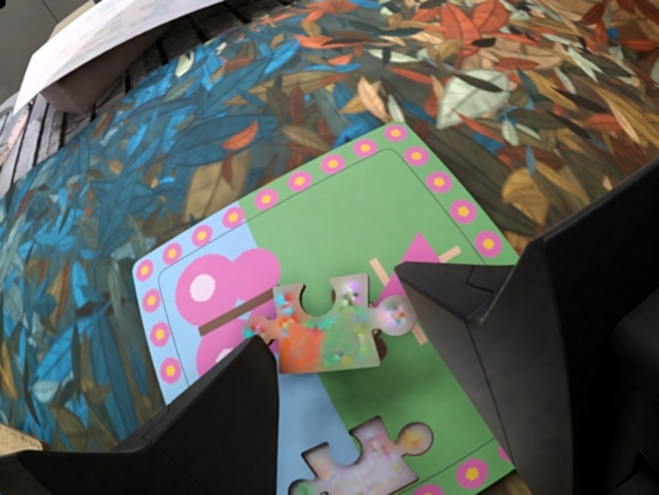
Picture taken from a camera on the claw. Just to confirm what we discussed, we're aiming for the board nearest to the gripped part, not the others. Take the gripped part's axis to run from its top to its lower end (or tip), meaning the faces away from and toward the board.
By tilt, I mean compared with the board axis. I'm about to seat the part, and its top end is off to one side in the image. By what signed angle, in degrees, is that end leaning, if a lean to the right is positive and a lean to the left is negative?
-6°
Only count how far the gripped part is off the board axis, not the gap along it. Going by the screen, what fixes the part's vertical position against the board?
Bring it higher
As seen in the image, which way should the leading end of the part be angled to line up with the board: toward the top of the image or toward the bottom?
bottom
